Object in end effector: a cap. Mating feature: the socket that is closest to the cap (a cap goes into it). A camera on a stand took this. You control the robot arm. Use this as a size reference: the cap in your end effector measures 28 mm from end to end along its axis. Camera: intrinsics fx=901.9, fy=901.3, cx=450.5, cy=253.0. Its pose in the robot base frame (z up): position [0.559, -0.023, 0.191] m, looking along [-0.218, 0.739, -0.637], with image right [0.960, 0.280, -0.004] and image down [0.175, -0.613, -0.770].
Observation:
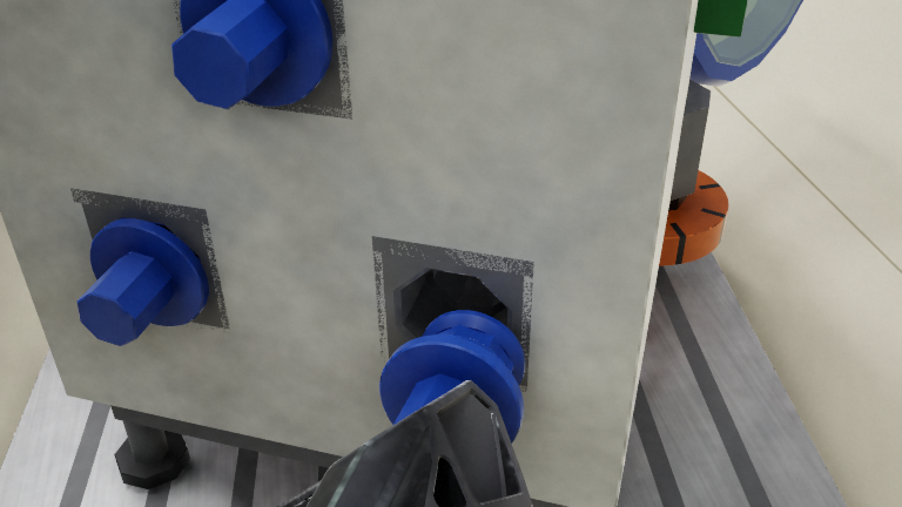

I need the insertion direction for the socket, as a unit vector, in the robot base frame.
[0.00, 1.00, -0.06]
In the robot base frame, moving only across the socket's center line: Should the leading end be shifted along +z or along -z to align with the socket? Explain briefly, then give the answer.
Move right ≈ -5.6 mm, along [0.96, -0.02, -0.27]
Move farther from the camera ≈ -1.7 mm, along [-0.27, -0.06, -0.96]
z: -5.6 × -0.27 + -1.7 × -0.96 = 3.1 mm
So: +z
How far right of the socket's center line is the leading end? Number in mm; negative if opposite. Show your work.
Leading end at [476, 349], socket at [452, 320]
Gap along the axis ≈ 2.5 mm
Pushed straight in, it lands at [479, 340]
Its miss has a component of 33.2 px right
Scale that way ≈ 5.88 px/mm
Offset = 33.2 / 5.88 = 5.6 mm
So: 5.6
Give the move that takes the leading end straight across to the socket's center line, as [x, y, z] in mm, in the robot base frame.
[-5.0, 0.2, 3.2]
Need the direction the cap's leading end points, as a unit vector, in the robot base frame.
[0.03, 0.99, -0.17]
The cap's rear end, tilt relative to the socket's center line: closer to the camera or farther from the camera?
closer
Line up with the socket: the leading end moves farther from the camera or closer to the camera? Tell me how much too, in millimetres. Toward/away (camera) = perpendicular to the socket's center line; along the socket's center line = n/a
closer, 1.7 mm
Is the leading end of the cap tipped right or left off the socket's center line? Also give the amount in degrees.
right, 3°
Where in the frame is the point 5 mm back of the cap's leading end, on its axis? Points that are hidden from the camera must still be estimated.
[467, 366]
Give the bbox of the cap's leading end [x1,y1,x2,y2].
[428, 306, 525, 390]
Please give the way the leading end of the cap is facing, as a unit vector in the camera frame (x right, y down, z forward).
[0.30, -0.47, 0.83]
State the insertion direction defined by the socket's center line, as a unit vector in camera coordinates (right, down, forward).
[0.28, -0.56, 0.78]
